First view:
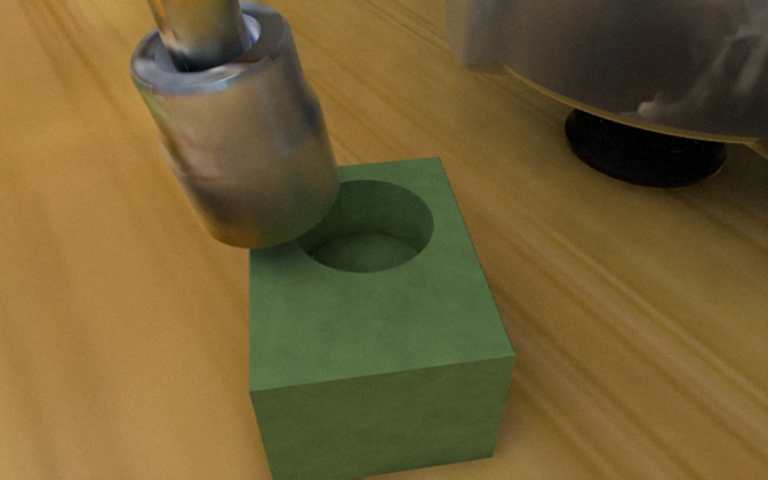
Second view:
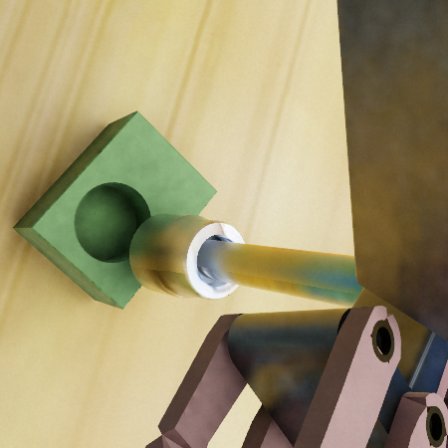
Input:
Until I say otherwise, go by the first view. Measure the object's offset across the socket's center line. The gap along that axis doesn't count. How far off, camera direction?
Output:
2.1 mm too close to the camera.
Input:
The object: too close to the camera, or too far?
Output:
Too close
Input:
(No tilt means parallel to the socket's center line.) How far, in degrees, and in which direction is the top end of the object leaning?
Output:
9° to the left
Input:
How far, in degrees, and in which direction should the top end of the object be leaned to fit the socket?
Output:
9° to the right
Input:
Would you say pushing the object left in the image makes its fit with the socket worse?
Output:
Yes
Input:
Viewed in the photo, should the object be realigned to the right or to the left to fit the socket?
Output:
Right
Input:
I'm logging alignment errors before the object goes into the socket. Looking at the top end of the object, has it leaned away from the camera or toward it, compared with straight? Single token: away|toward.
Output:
toward
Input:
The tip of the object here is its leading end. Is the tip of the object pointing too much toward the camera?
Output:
No
